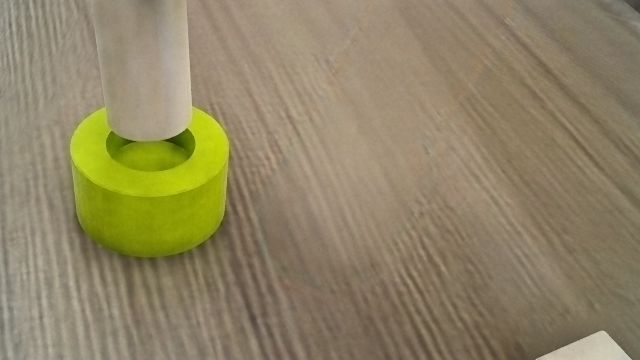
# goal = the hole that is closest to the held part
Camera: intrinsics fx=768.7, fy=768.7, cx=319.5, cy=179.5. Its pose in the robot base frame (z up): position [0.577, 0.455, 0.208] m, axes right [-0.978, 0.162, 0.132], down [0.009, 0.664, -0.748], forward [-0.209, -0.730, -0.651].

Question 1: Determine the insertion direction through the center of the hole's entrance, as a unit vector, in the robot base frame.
[0.00, 0.00, -1.00]
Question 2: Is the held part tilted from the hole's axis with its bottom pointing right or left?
Right
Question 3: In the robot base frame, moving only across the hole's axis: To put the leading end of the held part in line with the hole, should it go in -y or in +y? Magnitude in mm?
0.3 mm -y
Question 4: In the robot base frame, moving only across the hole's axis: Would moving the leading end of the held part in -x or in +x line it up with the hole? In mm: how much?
0.2 mm -x
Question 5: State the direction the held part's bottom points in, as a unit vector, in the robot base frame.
[-0.06, 0.06, -1.00]
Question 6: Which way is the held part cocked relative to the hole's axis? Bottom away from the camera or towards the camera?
Towards
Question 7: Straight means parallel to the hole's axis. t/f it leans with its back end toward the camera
false
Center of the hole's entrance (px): (151, 142)
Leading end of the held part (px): (150, 118)
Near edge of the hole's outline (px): (151, 171)
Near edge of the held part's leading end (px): (150, 142)
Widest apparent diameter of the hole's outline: 90 px
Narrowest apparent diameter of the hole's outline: 55 px
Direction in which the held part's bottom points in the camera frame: [-0.06, 0.79, 0.62]
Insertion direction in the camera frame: [-0.13, 0.75, 0.65]
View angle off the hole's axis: 51 degrees
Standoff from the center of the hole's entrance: 11.2 mm
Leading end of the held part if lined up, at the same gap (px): (150, 118)
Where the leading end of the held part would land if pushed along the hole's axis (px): (150, 143)
